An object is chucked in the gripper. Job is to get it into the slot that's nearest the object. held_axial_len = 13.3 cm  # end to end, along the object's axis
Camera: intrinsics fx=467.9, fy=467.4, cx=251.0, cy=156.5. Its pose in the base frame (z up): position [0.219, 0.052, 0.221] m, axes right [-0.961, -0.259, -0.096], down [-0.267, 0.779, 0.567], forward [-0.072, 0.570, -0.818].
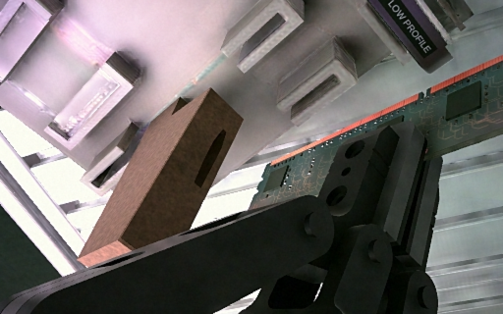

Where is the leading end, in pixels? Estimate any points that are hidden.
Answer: [256, 192]

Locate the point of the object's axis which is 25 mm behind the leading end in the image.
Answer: [302, 173]

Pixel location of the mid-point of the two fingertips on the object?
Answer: [392, 163]

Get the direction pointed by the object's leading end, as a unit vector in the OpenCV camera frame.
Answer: [-0.65, 0.33, 0.68]

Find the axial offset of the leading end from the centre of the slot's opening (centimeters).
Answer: 1.18

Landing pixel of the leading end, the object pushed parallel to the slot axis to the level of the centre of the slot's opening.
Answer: [237, 201]

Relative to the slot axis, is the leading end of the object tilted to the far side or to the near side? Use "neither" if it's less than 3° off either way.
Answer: neither

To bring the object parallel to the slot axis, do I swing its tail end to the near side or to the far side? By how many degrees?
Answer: 1° to the far side

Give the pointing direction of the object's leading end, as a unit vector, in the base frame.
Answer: [0.49, 0.81, -0.31]

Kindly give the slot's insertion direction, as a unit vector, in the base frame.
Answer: [0.50, 0.82, -0.29]

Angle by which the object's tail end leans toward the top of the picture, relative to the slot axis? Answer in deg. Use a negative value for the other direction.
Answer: -1

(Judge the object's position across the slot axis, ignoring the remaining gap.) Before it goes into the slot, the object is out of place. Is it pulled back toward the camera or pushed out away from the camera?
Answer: Pushed out

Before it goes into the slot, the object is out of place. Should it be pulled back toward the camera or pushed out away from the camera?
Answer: Pulled back
